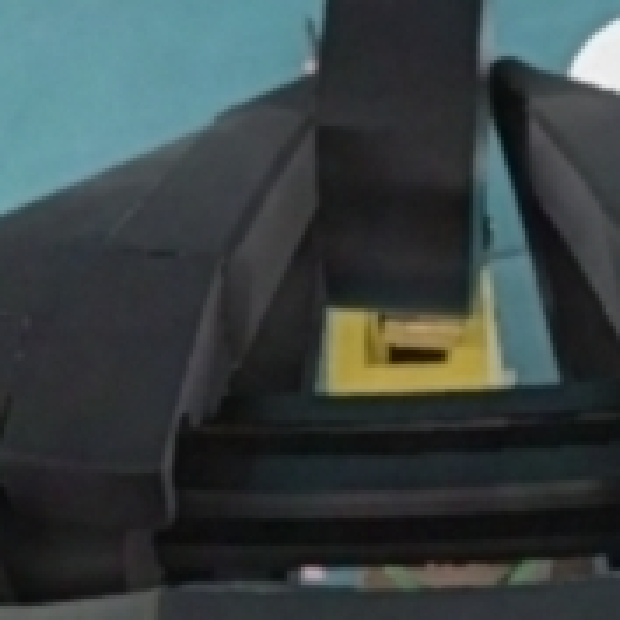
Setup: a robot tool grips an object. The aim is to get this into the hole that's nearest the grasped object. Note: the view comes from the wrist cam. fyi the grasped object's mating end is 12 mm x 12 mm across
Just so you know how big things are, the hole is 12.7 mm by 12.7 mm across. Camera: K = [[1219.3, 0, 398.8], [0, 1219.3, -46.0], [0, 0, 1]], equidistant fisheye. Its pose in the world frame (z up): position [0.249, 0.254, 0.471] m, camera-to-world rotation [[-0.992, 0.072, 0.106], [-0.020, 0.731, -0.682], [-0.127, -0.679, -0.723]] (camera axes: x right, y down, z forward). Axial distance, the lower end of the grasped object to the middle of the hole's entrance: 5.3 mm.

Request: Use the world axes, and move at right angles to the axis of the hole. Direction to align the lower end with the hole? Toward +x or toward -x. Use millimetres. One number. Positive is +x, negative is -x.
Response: 3.8
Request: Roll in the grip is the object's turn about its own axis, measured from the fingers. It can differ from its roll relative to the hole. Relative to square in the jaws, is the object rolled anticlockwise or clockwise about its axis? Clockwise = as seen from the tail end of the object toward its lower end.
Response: clockwise
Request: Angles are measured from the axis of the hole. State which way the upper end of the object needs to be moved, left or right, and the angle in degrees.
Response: Left, 5.3 degrees
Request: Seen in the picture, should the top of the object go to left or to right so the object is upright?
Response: left
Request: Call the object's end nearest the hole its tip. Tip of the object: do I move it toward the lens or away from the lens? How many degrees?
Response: Away from the lens, 3.4°
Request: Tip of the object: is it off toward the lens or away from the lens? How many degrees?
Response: Toward the lens, 3.4°
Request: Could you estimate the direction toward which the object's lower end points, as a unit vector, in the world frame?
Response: [0.07, 0.08, -0.99]
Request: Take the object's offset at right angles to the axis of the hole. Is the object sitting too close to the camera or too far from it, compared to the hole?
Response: Too close
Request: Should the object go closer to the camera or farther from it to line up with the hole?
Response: Farther
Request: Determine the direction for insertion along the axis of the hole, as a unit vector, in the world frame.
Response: [0.00, 0.00, -1.00]
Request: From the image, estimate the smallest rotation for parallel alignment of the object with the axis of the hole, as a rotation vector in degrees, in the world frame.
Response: [-5, 4, 0]
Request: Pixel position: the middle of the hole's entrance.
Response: (408, 327)
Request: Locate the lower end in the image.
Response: (428, 321)
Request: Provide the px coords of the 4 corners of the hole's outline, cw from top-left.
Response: (370, 294), (447, 291), (447, 361), (368, 364)
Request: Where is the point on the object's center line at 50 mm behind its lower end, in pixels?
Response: (415, 125)
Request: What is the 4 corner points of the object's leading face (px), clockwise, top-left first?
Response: (397, 290), (464, 294), (459, 352), (390, 348)
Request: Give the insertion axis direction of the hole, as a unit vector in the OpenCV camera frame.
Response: [0.13, 0.68, 0.72]
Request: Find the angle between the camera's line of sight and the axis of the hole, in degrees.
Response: 26.5°
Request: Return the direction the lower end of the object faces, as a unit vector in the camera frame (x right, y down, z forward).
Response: [0.05, 0.74, 0.67]
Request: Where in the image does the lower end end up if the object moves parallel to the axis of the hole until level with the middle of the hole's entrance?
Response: (431, 334)
